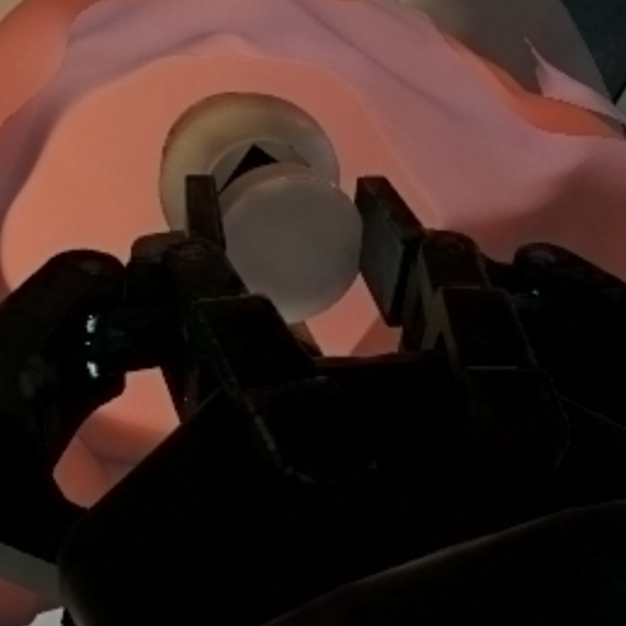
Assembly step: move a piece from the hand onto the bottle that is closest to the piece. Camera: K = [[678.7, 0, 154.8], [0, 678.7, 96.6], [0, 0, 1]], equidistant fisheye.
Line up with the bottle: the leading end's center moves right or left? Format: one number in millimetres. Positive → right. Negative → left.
-3.6
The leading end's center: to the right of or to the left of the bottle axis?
right
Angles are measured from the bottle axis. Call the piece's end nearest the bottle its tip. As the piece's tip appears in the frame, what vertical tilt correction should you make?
Tip tilted down
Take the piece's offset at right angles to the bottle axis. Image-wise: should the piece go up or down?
Up
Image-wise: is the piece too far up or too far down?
Too far down
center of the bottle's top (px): (262, 198)
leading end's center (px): (278, 236)
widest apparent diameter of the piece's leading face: 152 px
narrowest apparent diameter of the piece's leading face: 135 px
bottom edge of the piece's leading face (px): (273, 303)
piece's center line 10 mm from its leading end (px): (288, 250)
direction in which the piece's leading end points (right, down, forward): [-0.06, -0.17, 0.98]
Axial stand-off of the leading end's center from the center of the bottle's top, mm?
Hard to tell when looking along the axis: probably 0 to 11 mm. A side view would settle it.
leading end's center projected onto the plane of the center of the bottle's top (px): (275, 231)
